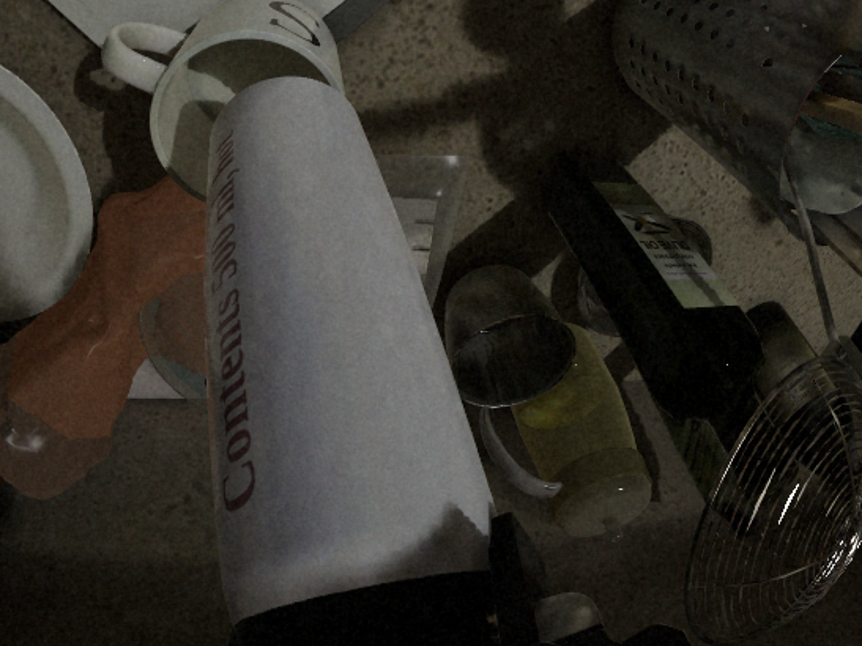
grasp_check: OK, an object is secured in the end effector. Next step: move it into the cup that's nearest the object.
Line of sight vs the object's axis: 34 degrees
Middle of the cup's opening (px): (247, 127)
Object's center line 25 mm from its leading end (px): (291, 176)
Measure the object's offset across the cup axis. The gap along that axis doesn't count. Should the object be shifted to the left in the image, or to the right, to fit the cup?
It should be shifted to the left.
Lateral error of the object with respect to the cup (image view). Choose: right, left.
Right
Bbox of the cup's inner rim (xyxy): [157, 39, 339, 206]
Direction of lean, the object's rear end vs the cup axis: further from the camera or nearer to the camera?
Further
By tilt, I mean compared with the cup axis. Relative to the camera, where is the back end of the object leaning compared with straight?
Away from the camera
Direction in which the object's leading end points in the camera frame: [-0.19, -0.76, 0.62]
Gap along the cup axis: 8.1 mm
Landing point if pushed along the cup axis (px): (286, 136)
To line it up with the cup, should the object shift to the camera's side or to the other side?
the camera's side
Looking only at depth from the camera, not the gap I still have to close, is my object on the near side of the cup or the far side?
It's on the far side.
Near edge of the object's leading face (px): (298, 76)
